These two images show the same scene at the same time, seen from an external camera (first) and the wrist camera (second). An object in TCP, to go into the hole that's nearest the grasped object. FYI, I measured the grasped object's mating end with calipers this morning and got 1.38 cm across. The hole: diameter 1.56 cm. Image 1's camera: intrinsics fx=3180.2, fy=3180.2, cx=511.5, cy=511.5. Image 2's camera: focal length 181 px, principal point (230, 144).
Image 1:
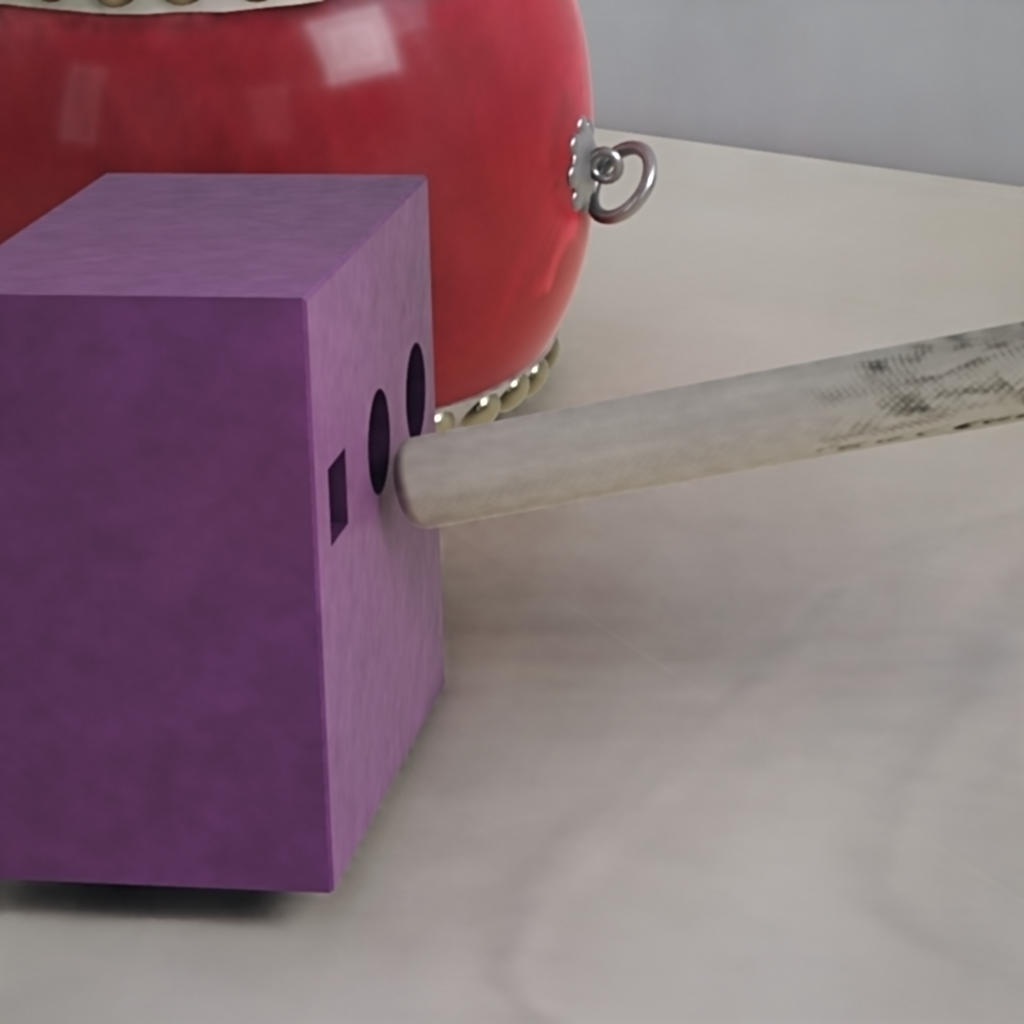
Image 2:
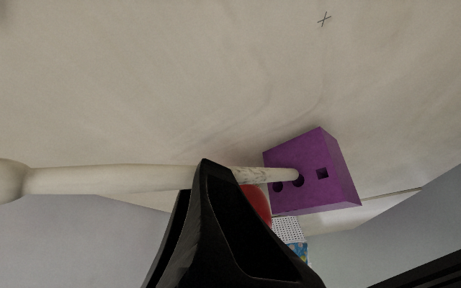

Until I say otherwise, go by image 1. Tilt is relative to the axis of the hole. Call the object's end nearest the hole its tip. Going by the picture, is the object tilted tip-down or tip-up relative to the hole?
tip-down
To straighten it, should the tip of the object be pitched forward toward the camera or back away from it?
The tip should be pitched forward toward the camera.
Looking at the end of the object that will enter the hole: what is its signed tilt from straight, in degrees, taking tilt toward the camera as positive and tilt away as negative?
-6°
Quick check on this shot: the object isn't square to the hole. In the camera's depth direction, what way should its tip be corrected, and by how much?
Toward the camera, 6°
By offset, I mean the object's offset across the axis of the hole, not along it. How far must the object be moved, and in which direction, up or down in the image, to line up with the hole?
6.4 mm up
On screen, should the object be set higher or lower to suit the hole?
higher
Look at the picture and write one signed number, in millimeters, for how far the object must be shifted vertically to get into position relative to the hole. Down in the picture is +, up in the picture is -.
-6.4 mm
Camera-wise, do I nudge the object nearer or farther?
nearer
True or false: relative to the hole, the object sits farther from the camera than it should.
True
